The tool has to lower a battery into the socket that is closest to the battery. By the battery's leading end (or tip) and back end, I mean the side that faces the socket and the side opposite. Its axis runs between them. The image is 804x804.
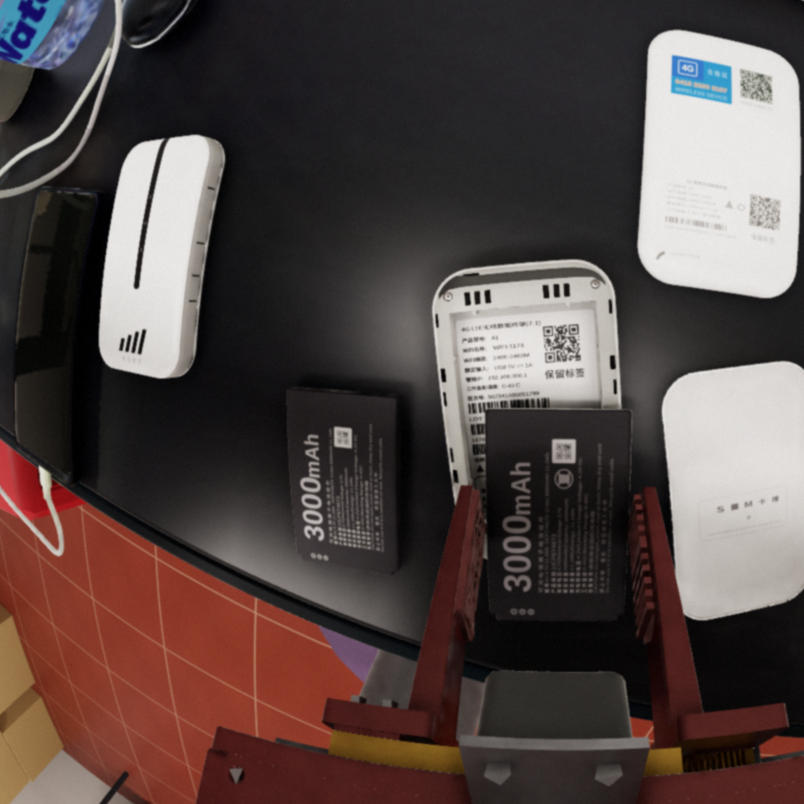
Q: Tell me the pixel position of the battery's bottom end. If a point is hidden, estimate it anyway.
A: [557, 516]
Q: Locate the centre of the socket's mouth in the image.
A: [531, 419]
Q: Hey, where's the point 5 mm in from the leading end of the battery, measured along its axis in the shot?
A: [557, 520]
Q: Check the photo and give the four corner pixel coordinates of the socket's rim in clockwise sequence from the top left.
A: [448, 312], [597, 299], [609, 519], [473, 527]
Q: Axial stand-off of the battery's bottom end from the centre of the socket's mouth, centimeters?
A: Can't tell exactly when looking along the axis: roughly 0.3 to 2.1 cm. A side view would settle it.
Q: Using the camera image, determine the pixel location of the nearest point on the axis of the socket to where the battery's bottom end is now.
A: [530, 422]
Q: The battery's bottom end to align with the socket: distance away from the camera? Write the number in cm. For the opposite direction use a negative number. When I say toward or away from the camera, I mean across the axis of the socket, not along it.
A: -3.2
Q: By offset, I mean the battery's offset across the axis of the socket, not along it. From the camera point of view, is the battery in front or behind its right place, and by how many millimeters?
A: Behind, 32 mm
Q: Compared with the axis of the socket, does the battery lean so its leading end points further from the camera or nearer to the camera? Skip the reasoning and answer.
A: Further
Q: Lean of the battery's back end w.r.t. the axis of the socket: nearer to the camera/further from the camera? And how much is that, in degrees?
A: 7 degrees nearer
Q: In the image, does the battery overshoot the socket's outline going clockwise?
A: Yes.
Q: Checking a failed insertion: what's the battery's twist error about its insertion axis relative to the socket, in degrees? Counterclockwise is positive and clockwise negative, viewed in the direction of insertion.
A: -5°
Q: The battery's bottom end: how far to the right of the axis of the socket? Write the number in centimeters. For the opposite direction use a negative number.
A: 1.2
